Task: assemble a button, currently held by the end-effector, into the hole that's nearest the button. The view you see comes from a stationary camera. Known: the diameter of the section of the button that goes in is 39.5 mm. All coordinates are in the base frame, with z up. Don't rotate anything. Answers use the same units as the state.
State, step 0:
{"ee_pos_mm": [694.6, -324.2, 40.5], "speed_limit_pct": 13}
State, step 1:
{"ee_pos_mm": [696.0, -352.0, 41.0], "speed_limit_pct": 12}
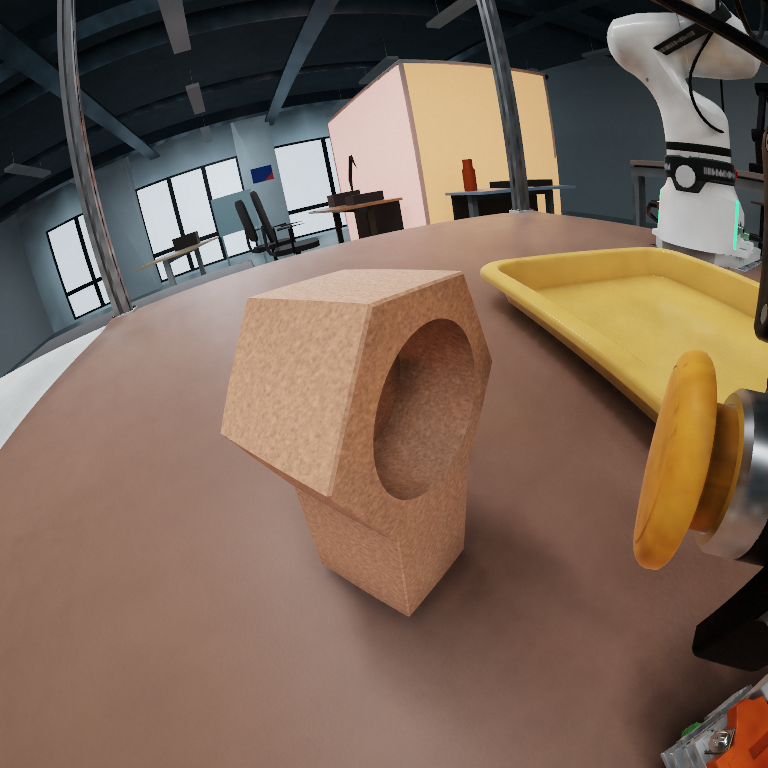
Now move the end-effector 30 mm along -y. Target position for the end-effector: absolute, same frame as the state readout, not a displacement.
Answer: [696.0, -382.0, 41.0]

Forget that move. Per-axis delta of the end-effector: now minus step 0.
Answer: [1.4, -27.8, 0.5]

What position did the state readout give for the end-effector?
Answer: [696.0, -352.0, 41.0]
